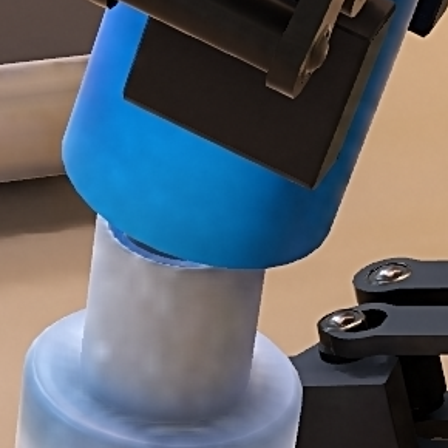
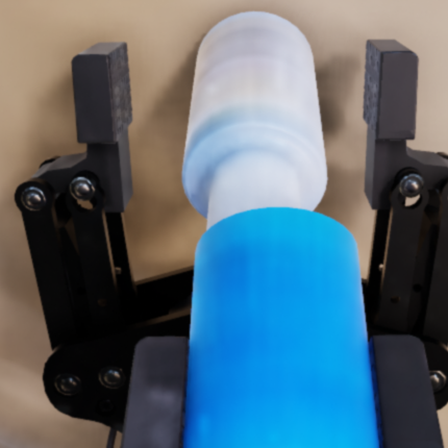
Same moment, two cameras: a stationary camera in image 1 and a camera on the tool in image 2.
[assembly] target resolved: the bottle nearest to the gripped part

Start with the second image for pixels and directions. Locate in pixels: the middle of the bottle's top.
[254, 245]
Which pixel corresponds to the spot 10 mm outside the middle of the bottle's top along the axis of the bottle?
[254, 291]
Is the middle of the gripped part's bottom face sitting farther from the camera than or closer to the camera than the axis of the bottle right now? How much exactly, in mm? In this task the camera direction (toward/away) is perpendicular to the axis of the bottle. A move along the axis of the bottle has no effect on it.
0.2 mm closer
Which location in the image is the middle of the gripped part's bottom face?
[276, 257]
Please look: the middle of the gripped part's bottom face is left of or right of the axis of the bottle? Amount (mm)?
3.5 mm right
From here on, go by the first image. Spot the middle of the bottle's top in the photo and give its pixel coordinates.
[183, 225]
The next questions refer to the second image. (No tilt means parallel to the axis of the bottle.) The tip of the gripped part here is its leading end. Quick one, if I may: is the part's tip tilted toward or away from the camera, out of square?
Toward
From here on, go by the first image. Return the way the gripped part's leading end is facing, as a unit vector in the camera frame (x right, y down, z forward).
[-0.31, 0.78, 0.54]
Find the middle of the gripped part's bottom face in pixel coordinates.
[198, 180]
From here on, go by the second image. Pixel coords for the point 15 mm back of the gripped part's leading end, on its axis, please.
[278, 342]
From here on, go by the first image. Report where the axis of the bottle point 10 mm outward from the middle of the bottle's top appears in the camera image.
[196, 132]
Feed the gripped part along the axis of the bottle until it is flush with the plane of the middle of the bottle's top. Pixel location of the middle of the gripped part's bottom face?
[194, 207]
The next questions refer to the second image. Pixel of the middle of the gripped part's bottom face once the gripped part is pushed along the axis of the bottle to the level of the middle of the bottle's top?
[276, 244]
